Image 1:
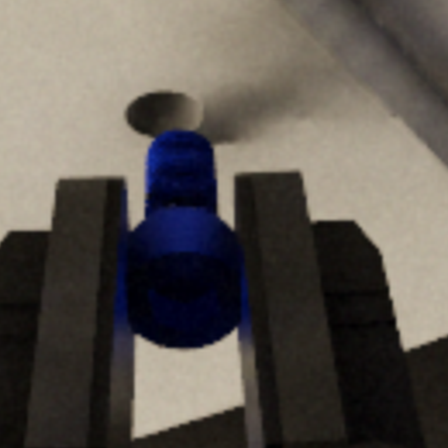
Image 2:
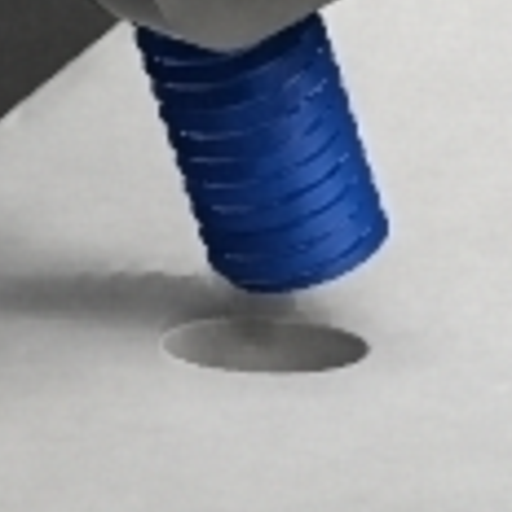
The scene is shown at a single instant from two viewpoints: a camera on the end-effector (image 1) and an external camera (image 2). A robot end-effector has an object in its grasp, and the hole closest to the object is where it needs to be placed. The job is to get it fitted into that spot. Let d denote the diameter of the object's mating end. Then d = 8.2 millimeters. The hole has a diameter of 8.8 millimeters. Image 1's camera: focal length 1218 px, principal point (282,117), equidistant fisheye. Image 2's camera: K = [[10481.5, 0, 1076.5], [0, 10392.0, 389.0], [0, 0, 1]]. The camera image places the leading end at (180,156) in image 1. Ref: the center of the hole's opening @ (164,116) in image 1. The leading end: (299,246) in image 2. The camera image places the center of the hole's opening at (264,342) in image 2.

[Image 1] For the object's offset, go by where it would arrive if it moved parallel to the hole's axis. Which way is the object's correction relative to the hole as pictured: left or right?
Left
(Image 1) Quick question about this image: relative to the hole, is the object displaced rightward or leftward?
It's displaced rightward.
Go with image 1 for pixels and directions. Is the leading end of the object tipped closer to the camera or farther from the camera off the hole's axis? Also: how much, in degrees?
farther, 23.1°
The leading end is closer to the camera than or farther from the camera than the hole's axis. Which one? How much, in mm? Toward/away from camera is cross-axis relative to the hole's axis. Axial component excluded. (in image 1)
farther, 3.3 mm
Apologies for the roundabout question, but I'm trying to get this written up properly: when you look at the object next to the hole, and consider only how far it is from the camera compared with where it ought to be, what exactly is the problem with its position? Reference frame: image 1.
It's too far from the camera
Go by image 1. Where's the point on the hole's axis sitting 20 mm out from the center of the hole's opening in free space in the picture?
(166,260)
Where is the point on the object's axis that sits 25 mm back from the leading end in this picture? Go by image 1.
(183,282)
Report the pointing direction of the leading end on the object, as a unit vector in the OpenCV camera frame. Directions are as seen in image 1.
[-0.08, -0.49, 0.87]
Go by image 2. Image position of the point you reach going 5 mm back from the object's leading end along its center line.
(269,153)
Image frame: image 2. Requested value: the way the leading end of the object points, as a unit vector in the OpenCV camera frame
[0.23, 0.82, 0.52]
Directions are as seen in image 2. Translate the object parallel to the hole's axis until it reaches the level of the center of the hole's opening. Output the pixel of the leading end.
(296,322)
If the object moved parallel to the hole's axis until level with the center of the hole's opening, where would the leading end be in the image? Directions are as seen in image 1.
(180,132)
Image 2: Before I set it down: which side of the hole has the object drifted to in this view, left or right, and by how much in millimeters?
Right, 1.4 millimeters
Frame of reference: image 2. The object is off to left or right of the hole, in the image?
Right
